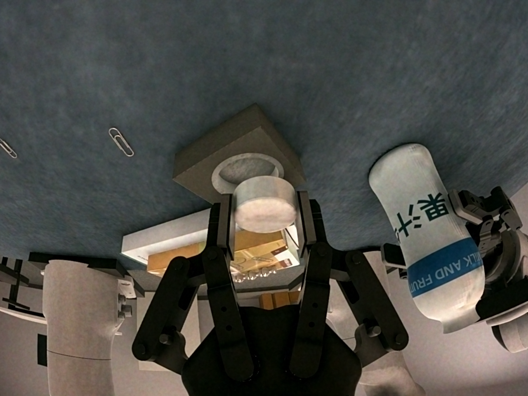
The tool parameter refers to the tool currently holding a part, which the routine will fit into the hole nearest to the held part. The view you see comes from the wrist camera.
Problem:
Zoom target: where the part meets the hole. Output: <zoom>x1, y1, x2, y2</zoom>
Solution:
<zoom>130, 100, 300, 270</zoom>
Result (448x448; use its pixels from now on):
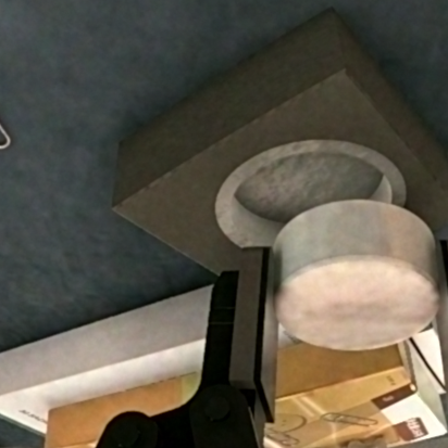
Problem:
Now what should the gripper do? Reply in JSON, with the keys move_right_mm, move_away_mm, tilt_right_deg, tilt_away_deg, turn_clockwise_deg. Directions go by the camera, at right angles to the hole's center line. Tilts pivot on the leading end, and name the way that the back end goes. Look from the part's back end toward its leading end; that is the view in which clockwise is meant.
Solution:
{"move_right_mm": -8.9, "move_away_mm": -4.9, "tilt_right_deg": 6, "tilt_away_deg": 4, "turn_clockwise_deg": 0}
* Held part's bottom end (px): (354, 253)
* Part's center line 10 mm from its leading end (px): (356, 286)
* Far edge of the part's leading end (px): (359, 298)
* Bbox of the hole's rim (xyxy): [230, 151, 391, 253]
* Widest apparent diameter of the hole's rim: 162 px
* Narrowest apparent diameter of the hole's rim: 100 px
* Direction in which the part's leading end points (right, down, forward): [-0.04, -0.79, 0.61]
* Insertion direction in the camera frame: [-0.14, -0.83, 0.55]
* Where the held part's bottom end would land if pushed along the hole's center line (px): (347, 213)
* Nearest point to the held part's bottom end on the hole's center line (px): (317, 248)
